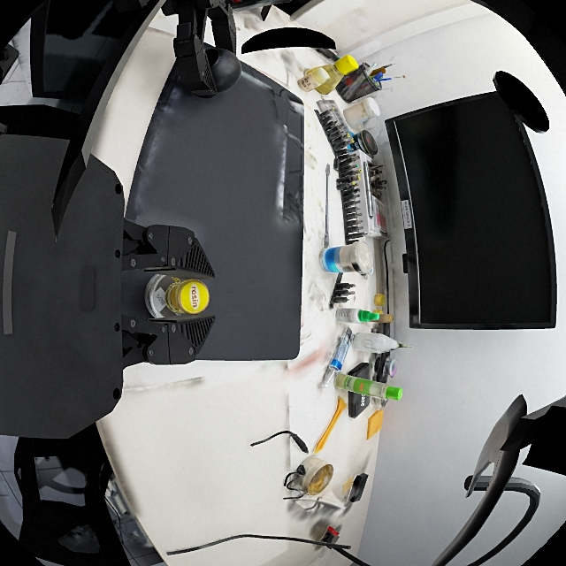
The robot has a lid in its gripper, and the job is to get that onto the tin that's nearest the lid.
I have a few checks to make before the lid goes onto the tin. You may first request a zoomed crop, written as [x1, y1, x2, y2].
[140, 260, 240, 360]
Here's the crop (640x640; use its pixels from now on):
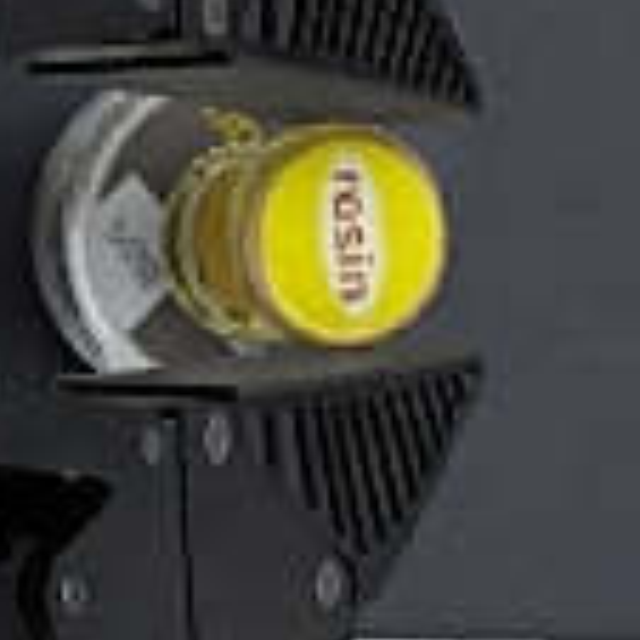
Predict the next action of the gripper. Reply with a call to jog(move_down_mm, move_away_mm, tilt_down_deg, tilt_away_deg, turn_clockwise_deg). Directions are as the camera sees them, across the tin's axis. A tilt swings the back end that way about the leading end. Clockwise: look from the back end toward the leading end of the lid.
jog(0.7, 0.2, 1, 2, 0)
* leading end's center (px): [329, 236]
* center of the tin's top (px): [276, 241]
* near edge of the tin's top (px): [189, 240]
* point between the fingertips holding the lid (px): [386, 235]
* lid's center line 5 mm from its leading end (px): [342, 236]
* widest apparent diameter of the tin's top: 184 px
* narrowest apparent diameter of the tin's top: 167 px
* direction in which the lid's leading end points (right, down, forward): [-0.65, 0.06, 0.75]
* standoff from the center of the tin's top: 22 mm
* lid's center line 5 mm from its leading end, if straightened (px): [343, 236]
